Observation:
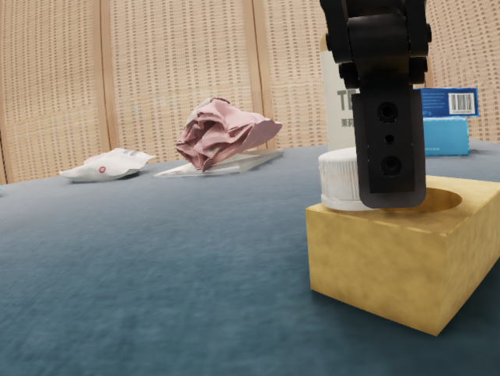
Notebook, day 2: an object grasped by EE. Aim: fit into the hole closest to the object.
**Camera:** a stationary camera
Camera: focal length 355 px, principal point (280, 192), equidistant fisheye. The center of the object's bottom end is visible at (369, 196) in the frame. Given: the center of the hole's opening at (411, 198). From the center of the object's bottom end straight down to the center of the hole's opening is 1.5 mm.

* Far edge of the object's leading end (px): (371, 186)
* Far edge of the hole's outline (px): (409, 186)
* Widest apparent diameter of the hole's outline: 101 px
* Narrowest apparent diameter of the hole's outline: 26 px
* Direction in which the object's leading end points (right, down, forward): [0.15, 0.97, 0.20]
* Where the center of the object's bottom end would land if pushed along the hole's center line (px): (369, 200)
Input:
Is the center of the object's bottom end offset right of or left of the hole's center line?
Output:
Left
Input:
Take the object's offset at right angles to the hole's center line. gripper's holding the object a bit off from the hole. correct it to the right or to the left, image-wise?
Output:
to the right
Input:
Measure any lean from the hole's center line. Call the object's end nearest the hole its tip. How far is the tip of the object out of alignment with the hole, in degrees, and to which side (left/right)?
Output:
3.7 degrees, right
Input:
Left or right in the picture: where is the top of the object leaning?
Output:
Left
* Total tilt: 3.7 degrees
